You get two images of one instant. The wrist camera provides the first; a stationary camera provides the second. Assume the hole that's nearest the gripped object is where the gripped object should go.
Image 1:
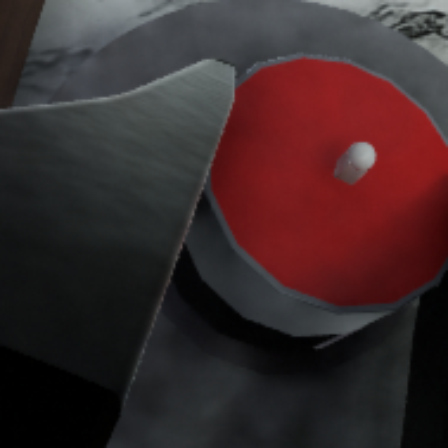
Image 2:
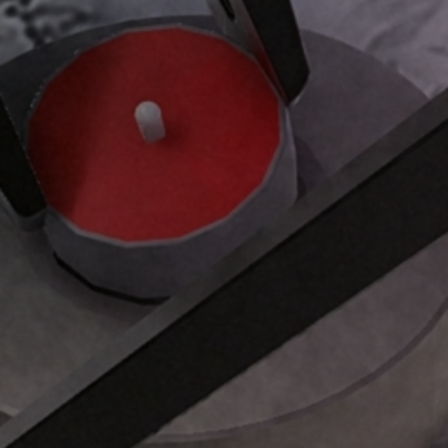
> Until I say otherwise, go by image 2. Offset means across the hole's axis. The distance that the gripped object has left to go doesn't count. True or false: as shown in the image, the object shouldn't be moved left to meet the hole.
True
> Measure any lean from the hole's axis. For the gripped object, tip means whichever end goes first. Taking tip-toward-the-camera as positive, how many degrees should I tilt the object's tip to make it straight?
12 degrees
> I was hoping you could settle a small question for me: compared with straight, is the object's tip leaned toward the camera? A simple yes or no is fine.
No
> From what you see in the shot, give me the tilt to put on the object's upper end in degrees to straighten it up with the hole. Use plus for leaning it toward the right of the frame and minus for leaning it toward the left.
5°
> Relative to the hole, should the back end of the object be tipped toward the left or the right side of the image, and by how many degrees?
Toward the right side, 5 degrees
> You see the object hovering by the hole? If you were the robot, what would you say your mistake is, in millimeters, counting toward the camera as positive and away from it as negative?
+1.6 mm
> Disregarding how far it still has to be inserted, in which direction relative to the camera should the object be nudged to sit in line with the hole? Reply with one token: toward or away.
away
